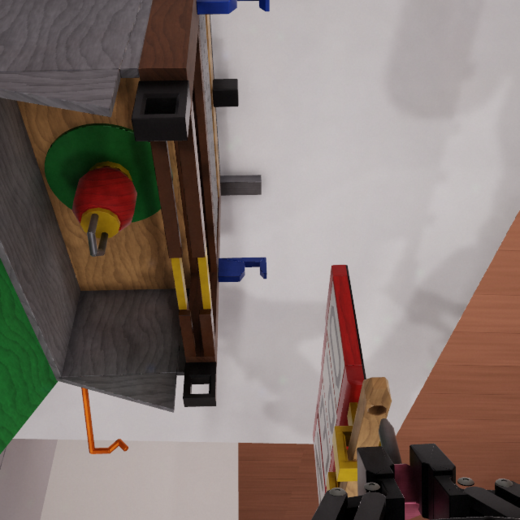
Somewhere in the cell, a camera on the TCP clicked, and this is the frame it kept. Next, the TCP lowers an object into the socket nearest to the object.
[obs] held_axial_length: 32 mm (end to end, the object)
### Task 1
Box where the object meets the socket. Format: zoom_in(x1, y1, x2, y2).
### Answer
zoom_in(300, 360, 460, 520)
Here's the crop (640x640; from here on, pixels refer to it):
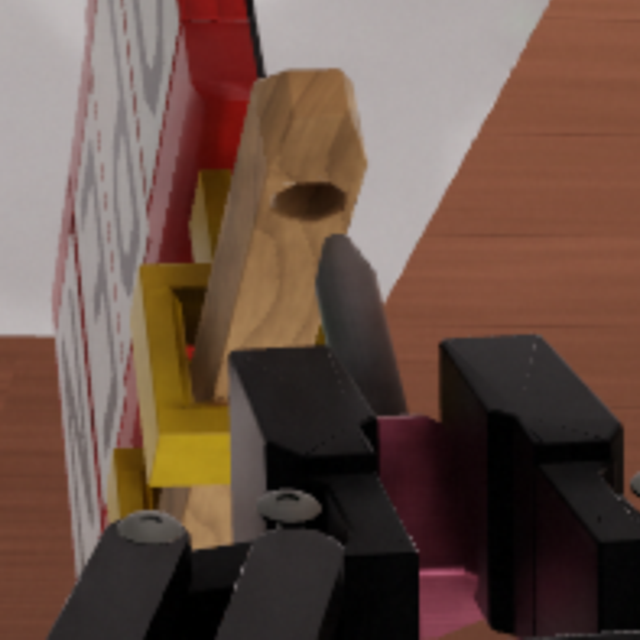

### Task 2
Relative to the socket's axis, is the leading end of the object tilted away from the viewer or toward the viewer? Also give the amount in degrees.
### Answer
Away, 1°

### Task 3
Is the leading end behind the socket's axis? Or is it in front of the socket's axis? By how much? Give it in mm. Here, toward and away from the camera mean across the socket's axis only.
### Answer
In front, 5 mm

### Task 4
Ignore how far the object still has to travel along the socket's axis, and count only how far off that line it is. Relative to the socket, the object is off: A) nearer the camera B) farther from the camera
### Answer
A

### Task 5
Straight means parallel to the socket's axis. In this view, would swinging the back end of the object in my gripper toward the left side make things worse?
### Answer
No

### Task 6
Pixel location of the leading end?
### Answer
[335, 237]

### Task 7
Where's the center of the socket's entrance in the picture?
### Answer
[308, 201]

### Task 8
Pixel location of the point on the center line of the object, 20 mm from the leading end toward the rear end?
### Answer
[385, 460]

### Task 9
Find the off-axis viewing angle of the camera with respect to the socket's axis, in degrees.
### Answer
62°

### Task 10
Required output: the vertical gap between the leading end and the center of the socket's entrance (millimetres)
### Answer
7 mm

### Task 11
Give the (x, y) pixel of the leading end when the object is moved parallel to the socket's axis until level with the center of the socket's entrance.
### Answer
[323, 169]

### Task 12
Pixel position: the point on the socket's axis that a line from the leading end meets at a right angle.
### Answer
[320, 269]
